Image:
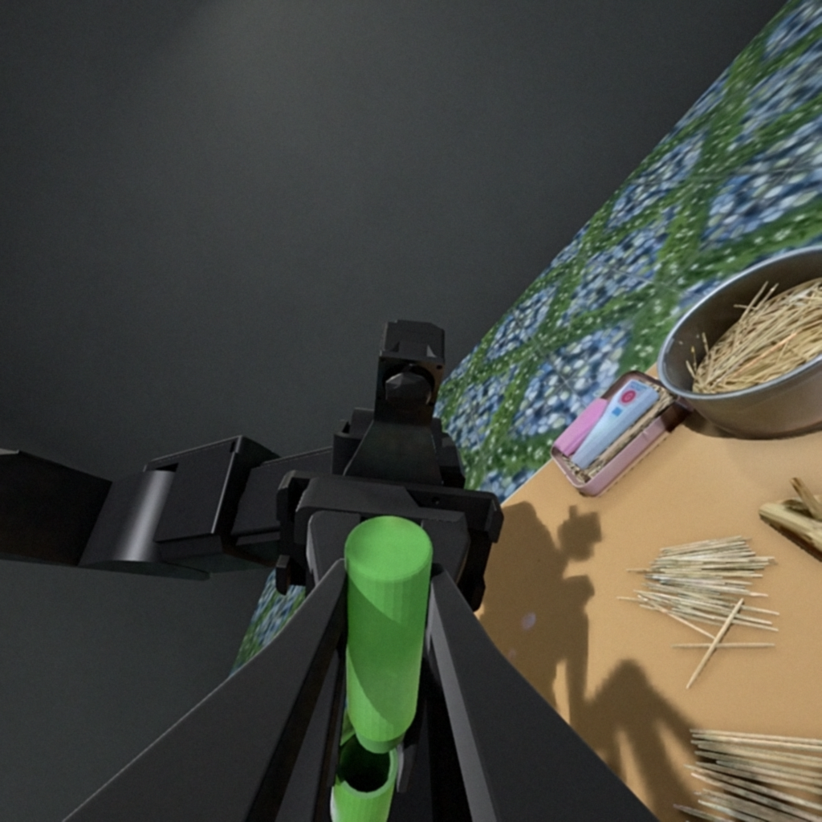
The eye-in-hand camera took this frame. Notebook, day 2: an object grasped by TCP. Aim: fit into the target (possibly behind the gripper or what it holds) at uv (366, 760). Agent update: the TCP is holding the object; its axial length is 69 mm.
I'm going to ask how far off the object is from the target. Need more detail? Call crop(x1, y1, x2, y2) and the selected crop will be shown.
crop(250, 542, 530, 822)
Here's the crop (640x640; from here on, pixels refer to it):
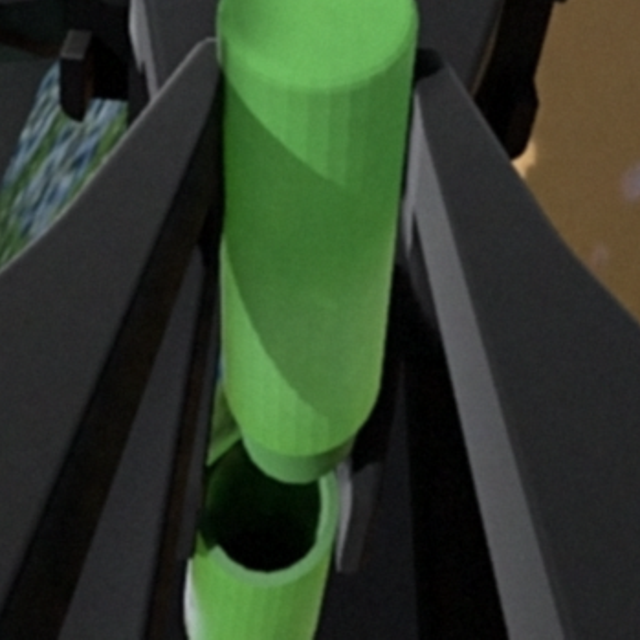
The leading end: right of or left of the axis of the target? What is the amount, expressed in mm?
2.3 mm right
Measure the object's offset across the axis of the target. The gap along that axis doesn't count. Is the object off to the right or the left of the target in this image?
The right
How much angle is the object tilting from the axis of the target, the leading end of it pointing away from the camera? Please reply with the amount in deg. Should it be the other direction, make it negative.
4
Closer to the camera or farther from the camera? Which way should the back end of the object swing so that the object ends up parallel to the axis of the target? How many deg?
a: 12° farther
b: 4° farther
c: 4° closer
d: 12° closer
b
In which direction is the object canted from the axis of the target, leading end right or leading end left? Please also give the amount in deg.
4° right
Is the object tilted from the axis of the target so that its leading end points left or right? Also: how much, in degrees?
4° right
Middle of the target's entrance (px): (268, 499)
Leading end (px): (299, 415)
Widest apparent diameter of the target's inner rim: 139 px
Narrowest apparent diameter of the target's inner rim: 120 px
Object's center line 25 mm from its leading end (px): (305, 290)
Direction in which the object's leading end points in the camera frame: [-0.06, 0.89, 0.45]
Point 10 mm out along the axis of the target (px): (275, 452)
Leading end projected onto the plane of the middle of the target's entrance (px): (285, 499)
